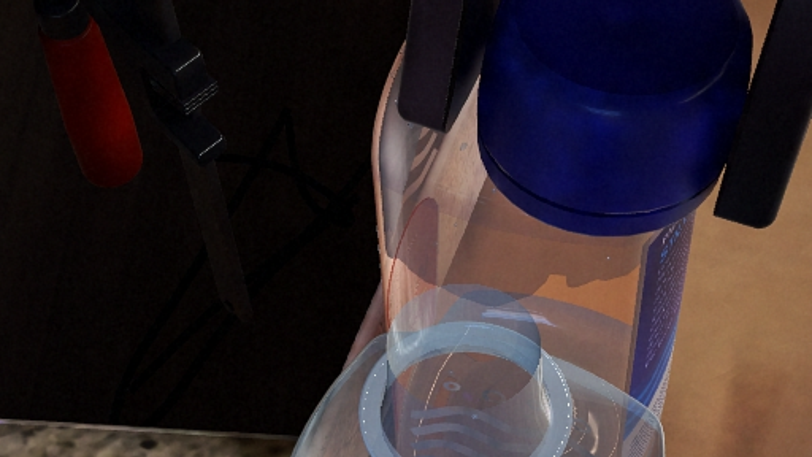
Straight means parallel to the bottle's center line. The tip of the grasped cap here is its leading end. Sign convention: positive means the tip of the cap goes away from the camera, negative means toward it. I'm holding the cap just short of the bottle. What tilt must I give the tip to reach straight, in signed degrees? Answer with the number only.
4
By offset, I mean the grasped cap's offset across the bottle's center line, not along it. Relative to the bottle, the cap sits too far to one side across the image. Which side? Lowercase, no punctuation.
right
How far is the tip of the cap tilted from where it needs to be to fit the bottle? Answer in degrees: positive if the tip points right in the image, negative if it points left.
-5°
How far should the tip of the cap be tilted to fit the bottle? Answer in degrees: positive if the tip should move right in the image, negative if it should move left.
+5°
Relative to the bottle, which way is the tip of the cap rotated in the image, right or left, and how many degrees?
Left, 5 degrees
